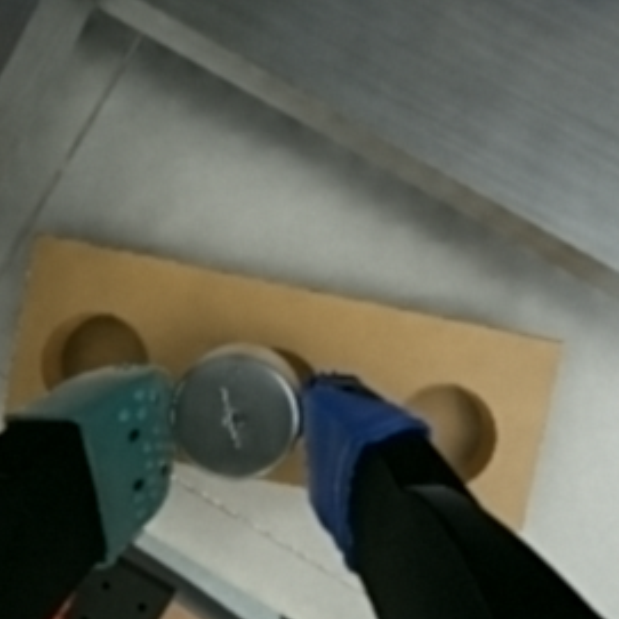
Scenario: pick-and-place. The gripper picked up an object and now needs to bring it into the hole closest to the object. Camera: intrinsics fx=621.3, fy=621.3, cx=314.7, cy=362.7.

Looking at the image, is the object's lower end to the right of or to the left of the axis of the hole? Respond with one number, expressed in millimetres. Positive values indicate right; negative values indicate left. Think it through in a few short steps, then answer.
Leading end at x=243, y=401, hole at x=270, y=401
Gap along the axis ≈ 18.7 mm
Pushed straight in, it lands at x=251, y=393
Its miss has a component of 18.8 px left
Scale that way ≈ 4.21 px/mm
Offset = 18.8 / 4.21 = 4.5 mm
So: -4.5

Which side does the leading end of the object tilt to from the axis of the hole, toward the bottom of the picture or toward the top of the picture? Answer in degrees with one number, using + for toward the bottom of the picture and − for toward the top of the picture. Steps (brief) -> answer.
Leading end at x=243, y=401
20 mm back along its center line: x=231, y=425
If it were straight, that would be at x=231, y=413
The difference has a component of 12.8 px toward the bottom of the picture
At about 5.67 px/mm, that's 12.8 / 5.67 = 2.3 mm
Its rear end leans asin(2.3 / 20) = 7° that way, so its leading end points toward the top of the picture
So: -7

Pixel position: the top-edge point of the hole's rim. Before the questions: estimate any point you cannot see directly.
x=270, y=347

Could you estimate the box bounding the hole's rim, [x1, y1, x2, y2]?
[216, 347, 324, 454]

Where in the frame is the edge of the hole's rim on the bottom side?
x=270, y=454

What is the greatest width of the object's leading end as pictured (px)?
119

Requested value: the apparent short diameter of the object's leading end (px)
115

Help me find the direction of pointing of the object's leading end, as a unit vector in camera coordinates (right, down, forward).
[-0.01, -0.15, 0.99]
